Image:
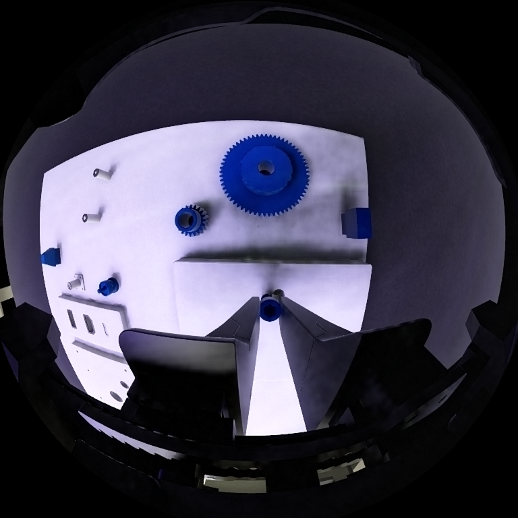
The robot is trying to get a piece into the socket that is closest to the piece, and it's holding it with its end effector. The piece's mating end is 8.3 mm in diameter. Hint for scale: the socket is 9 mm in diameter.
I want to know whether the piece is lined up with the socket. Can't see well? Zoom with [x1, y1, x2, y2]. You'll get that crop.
[210, 260, 310, 360]
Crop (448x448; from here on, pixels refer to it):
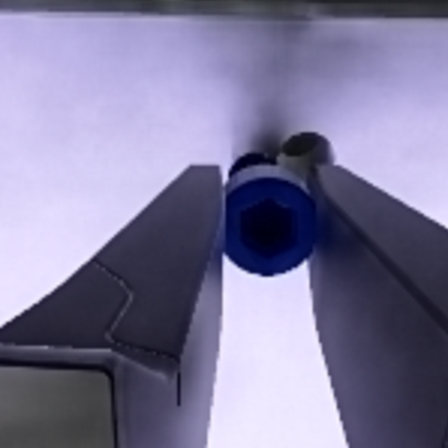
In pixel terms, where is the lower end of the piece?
[254, 177]
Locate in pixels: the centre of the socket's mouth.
[307, 159]
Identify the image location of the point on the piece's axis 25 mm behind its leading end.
[265, 220]
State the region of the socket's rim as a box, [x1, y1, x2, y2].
[278, 132, 335, 186]
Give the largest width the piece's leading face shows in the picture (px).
54 px
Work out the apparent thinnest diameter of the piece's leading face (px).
52 px
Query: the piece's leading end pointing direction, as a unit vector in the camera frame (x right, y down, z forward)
[-0.01, 0.00, 1.00]
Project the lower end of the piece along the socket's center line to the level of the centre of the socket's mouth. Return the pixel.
[253, 173]
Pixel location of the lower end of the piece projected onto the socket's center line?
[308, 163]
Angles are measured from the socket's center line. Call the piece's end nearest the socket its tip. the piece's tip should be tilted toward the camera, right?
yes
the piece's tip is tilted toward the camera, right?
no
